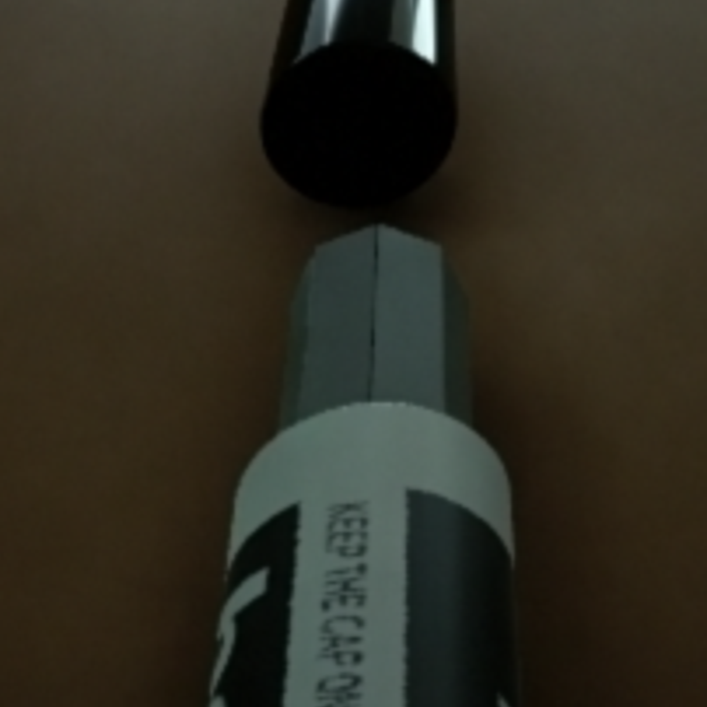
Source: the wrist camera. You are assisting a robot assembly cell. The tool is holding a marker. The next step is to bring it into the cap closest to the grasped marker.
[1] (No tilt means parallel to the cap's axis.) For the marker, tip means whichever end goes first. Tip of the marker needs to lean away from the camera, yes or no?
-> No
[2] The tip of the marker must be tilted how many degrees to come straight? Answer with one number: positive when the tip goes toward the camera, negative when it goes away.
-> +5.1°
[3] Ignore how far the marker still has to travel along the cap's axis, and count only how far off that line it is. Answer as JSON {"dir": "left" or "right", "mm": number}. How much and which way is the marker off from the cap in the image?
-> {"dir": "right", "mm": 3.0}
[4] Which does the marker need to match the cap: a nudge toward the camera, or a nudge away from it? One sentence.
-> It needs a nudge toward the camera.
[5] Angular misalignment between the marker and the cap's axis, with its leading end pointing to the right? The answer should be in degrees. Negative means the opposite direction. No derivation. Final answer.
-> -1.2
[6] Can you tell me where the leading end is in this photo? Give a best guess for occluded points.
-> [379, 298]
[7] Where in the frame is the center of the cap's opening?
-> [357, 128]
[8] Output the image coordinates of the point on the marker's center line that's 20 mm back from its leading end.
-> [374, 461]
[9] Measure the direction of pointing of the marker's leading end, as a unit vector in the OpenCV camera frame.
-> [0.01, -0.57, 0.82]
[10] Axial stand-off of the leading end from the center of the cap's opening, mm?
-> 21.0 mm
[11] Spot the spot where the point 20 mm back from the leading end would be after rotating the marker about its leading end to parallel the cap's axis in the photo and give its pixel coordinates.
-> [366, 479]
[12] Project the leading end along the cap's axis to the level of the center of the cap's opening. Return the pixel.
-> [391, 148]
